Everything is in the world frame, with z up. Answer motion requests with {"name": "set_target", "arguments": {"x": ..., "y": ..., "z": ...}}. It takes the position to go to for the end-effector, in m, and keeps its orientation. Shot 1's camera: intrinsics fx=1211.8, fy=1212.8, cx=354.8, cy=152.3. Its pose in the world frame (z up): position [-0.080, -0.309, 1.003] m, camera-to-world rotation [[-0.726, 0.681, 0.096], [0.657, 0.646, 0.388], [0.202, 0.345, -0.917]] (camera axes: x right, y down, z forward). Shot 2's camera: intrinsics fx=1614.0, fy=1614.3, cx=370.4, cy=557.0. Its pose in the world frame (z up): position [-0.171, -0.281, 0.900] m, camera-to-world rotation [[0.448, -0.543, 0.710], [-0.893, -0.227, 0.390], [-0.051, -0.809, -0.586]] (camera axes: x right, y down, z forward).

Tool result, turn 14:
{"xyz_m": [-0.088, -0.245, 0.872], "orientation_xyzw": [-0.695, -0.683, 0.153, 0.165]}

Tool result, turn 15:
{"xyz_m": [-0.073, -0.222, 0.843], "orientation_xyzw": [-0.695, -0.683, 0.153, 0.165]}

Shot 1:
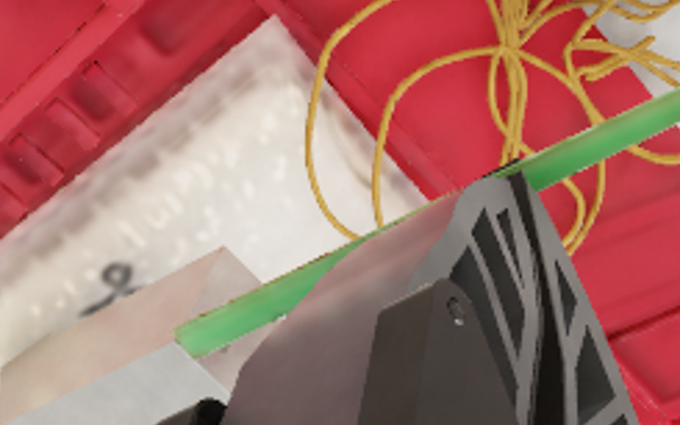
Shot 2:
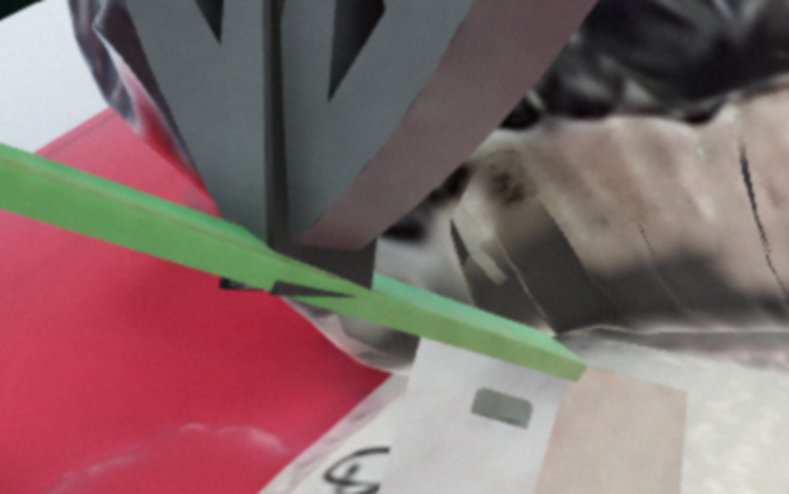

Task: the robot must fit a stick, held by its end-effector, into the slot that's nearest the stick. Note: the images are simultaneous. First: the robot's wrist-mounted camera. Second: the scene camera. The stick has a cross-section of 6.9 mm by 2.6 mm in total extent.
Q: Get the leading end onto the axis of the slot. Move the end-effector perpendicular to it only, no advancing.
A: {"name": "set_target", "arguments": {"x": -0.077, "y": -0.215, "z": 0.837}}
